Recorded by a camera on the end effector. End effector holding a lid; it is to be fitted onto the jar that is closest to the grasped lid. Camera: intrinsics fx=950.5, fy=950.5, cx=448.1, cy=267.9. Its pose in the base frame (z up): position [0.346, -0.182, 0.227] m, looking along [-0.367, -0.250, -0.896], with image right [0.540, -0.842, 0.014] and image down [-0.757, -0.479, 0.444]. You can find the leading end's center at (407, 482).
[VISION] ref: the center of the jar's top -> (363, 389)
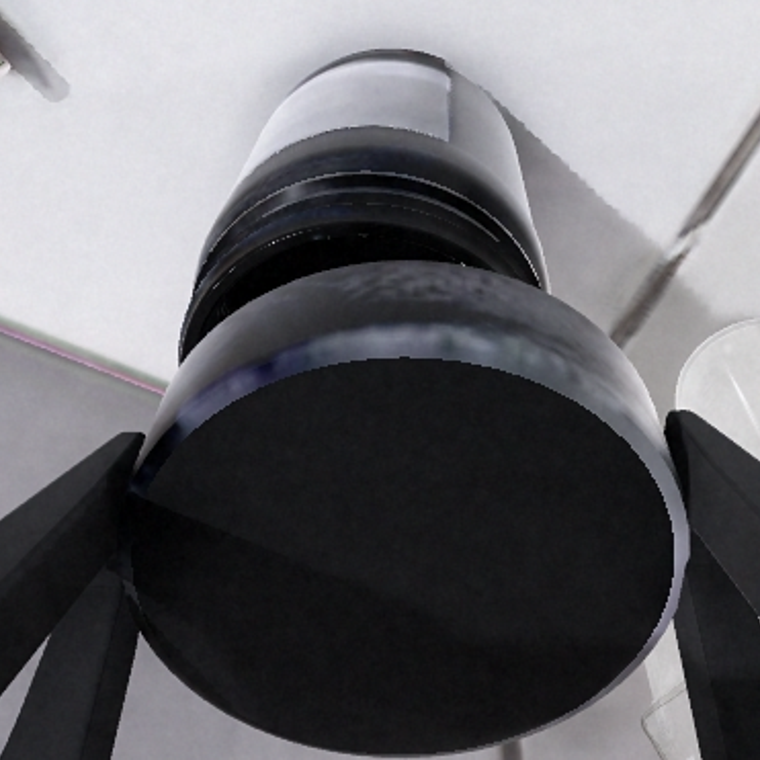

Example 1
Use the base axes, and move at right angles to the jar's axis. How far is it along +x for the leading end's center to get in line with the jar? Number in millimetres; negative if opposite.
-8.1

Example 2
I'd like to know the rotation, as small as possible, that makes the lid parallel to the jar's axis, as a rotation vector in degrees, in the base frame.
[-1, 1, 0]

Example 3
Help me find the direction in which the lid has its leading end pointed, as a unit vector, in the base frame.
[0.02, 0.02, -1.00]

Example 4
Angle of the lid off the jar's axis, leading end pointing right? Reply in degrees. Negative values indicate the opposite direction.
-0.4

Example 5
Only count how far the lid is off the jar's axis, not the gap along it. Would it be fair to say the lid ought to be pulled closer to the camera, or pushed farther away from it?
pushed

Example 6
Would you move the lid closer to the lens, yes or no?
No

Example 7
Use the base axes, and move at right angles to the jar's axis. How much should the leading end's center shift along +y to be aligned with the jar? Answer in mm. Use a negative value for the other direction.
+4.0

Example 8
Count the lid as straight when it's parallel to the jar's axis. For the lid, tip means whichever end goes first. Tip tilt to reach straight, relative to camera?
1.6° away from the camera.

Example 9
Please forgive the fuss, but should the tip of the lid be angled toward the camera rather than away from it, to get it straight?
No
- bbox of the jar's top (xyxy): [178, 222, 545, 529]
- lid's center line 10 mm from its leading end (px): (406, 538)
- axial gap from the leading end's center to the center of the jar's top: 28.4 mm
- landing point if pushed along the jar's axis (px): (412, 363)
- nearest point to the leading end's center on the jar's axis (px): (348, 511)
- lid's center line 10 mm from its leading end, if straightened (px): (405, 537)
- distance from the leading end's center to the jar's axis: 9.0 mm
